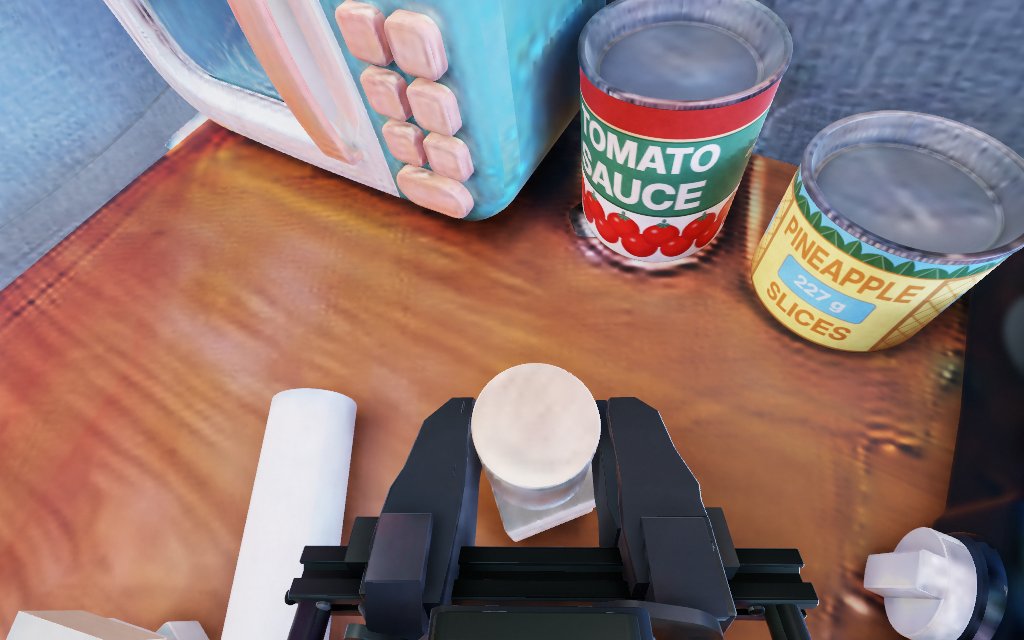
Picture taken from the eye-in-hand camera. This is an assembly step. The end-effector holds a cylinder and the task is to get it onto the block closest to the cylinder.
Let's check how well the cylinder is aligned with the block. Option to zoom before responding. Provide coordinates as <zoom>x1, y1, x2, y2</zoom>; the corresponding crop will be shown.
<zoom>450, 340, 660, 550</zoom>
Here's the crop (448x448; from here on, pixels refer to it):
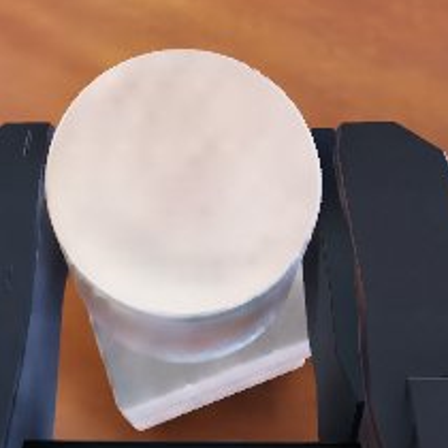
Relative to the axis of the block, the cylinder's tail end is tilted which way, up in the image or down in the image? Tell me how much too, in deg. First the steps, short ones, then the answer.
Leading end at (182, 244)
20 mm back along its center line: (182, 199)
If it were straight, that would be at (171, 199)
The difference has a component of 0.6 px down in the image
At about 8.45 px/mm, that's 0.6 / 8.45 = 0.1 mm
Its tail end leans asin(0.1 / 20) = 0° that way
Answer: 0°
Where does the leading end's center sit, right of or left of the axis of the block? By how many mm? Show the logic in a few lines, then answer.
Leading end at (182, 244), block at (189, 267)
Gap along the axis ≈ 11.2 mm
Pushed straight on, it lands at (187, 265)
Its miss has a component of 1.8 px left
Scale that way ≈ 7.07 px/mm
Offset = 1.8 / 7.07 = 0.3 mm
Answer: Left, 0.3 mm
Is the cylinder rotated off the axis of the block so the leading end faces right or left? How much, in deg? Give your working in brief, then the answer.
Leading end at (182, 244)
20 mm back along its center line: (182, 199)
If it were straight, that would be at (171, 199)
The difference has a component of 11.3 px right
At about 8.6 px/mm, that's 11.3 / 8.6 = 1.3 mm
Its tail end leans asin(1.3 / 20) = 4° that way, so its leading end points left
Answer: Left, 4°
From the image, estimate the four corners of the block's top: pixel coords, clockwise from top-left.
(53, 210), (252, 135), (337, 329), (119, 415)
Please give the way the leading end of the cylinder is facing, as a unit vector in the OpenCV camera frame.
[0.04, 0.50, 0.87]
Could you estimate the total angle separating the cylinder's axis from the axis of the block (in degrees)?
4°
